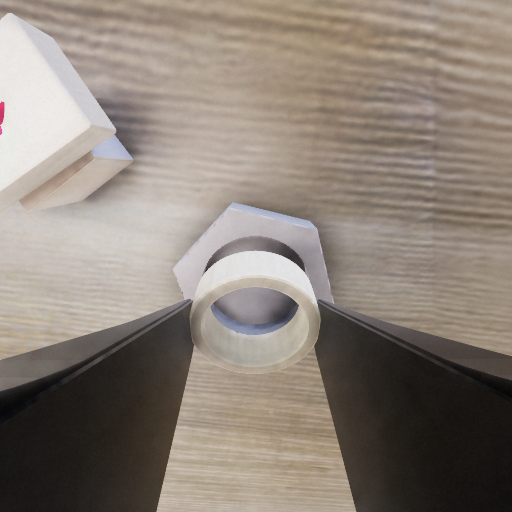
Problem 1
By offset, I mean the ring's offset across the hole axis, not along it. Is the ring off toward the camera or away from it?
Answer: toward
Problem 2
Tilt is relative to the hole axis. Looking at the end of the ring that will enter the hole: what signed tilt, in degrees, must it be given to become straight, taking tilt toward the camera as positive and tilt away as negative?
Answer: -11°
